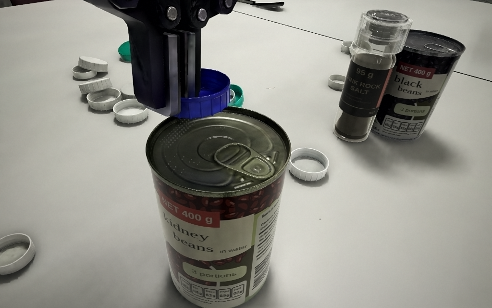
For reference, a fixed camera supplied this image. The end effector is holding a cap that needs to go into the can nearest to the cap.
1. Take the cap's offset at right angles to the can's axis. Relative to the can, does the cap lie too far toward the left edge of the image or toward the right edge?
It lies too far toward the left edge.
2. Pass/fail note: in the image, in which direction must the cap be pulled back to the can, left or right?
Right
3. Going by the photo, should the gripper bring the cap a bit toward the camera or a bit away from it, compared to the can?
A bit toward the camera, 21.8 mm.
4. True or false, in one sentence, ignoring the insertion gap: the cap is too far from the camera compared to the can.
True, it is too far from the camera.
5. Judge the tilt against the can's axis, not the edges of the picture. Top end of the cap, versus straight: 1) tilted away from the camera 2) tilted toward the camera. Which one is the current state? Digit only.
1
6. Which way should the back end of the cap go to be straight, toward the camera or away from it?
Toward the camera, by 2.8°.
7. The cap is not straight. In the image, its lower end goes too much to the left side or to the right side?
right
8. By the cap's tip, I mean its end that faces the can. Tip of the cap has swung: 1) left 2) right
2
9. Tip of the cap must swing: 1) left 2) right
1
